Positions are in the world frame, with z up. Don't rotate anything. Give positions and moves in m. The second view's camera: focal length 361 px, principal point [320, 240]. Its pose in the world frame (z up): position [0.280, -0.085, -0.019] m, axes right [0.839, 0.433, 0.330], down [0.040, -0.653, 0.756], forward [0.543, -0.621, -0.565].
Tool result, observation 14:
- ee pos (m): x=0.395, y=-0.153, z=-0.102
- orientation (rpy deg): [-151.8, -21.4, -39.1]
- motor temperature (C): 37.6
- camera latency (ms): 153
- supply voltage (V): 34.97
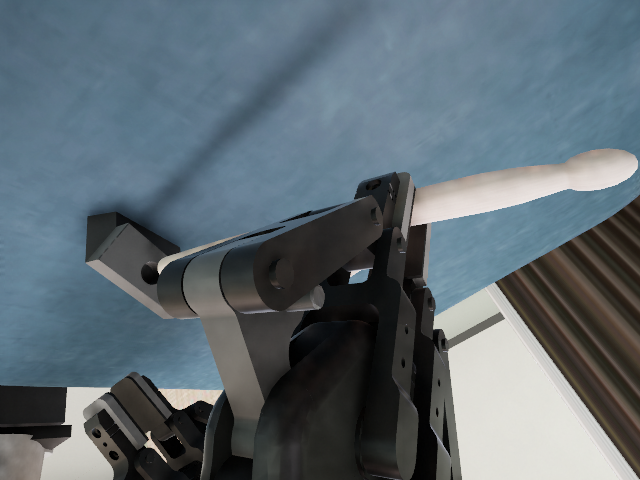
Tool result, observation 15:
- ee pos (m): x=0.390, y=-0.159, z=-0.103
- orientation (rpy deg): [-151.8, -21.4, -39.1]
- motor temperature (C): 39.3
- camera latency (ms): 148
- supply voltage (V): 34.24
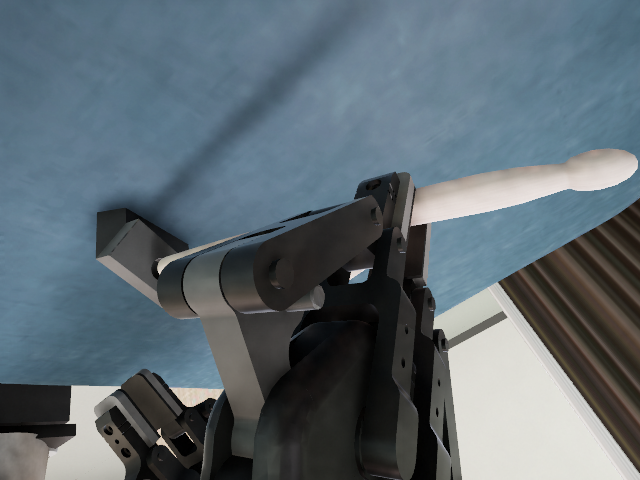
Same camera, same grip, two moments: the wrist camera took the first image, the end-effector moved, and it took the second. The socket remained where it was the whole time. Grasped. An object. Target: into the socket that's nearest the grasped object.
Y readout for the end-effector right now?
-0.159 m

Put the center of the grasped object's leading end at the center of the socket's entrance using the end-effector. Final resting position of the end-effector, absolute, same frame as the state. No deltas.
x=0.389, y=-0.167, z=-0.108

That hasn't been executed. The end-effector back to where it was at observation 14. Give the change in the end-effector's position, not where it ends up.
x=0.005, y=0.006, z=0.001
